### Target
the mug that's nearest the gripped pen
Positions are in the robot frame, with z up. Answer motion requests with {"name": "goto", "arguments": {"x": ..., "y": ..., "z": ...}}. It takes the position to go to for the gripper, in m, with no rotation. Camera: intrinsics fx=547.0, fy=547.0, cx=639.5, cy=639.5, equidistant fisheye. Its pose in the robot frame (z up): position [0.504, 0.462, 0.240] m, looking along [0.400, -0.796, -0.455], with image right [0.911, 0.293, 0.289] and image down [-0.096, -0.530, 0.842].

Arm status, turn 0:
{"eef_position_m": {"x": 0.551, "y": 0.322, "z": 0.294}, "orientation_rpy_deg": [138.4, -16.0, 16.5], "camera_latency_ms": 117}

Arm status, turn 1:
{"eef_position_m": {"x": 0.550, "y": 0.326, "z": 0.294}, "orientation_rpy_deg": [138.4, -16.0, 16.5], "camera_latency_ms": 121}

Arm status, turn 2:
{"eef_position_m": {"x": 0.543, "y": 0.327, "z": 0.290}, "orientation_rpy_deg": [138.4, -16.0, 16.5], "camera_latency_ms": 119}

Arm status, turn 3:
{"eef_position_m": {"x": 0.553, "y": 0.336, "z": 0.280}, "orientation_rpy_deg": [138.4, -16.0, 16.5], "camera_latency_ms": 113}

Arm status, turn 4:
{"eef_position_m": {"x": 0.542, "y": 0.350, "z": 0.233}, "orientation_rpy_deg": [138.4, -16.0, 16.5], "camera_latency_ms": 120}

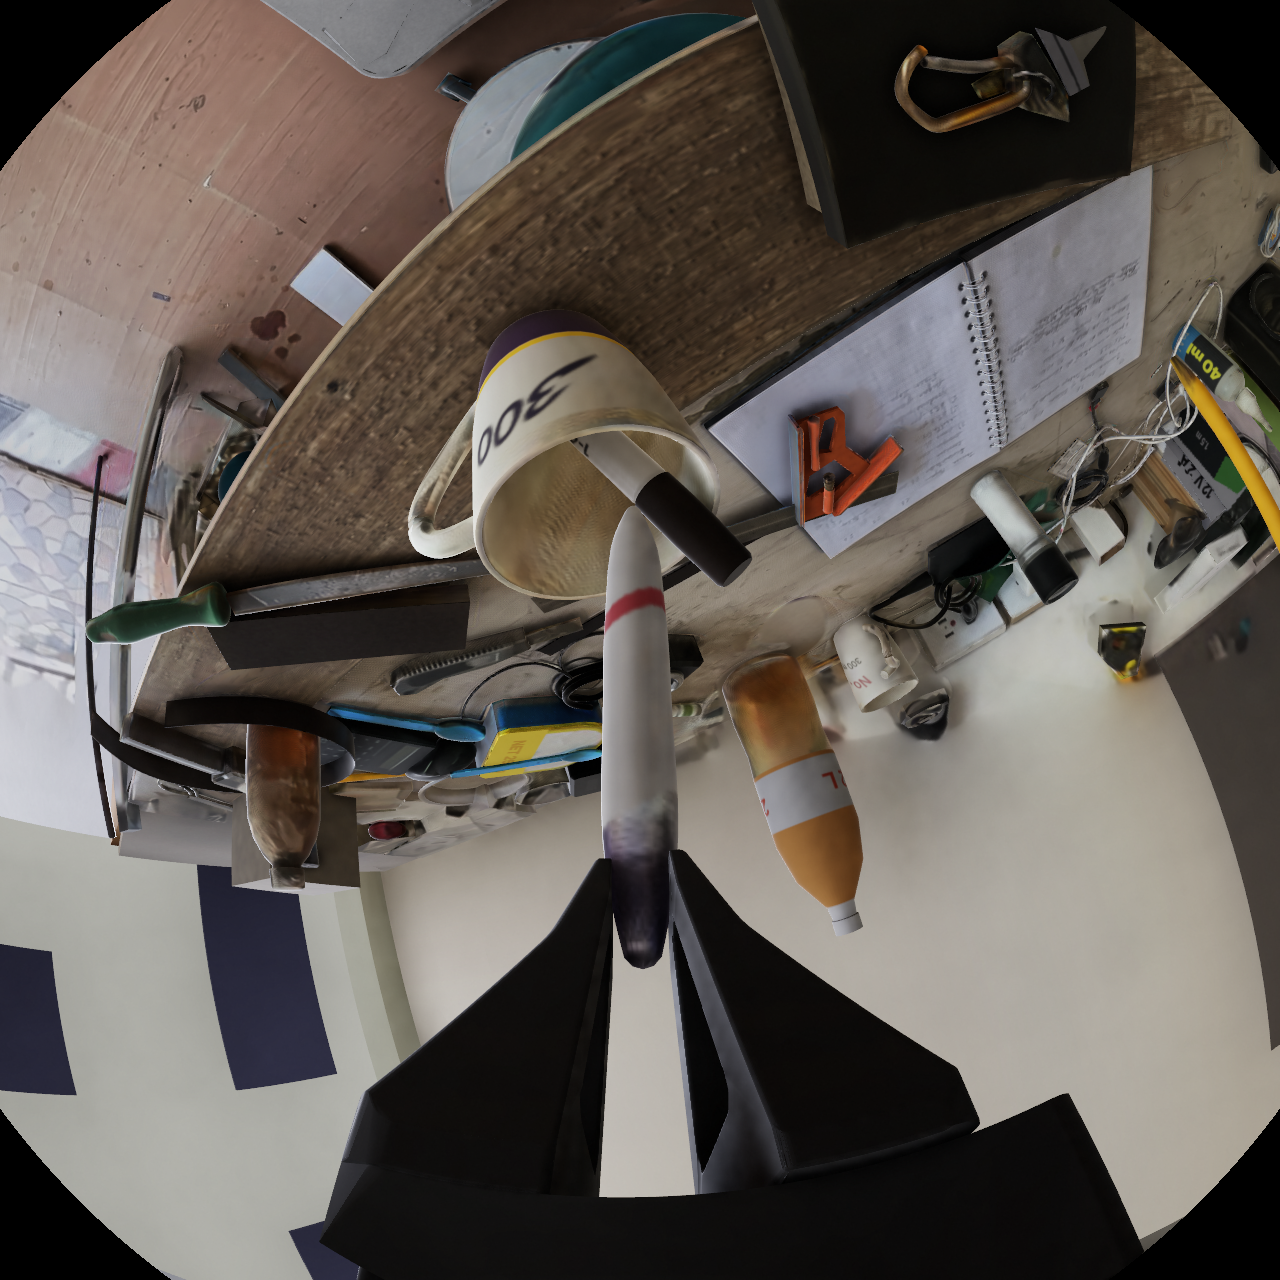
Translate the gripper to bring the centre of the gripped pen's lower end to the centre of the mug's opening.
{"name": "goto", "arguments": {"x": 0.533, "y": 0.341, "z": 0.232}}
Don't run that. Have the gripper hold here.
{"name": "goto", "arguments": {"x": 0.542, "y": 0.350, "z": 0.233}}
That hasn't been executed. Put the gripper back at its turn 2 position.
{"name": "goto", "arguments": {"x": 0.543, "y": 0.327, "z": 0.290}}
